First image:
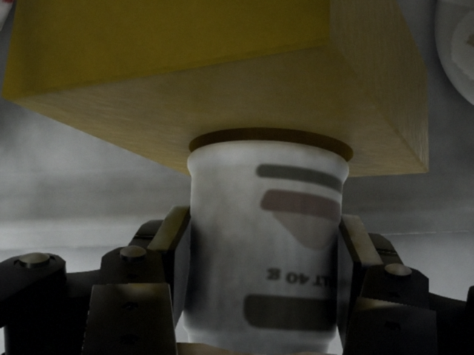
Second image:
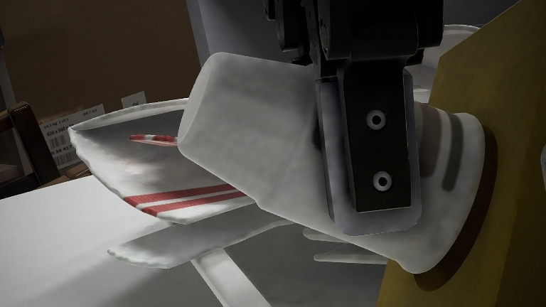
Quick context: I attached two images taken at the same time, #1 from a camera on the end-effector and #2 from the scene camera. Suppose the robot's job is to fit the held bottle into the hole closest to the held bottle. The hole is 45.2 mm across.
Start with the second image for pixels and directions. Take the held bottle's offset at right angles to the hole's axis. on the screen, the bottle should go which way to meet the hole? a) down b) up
a
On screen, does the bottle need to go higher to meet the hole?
No
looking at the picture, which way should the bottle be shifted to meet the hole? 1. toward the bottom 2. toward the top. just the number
1
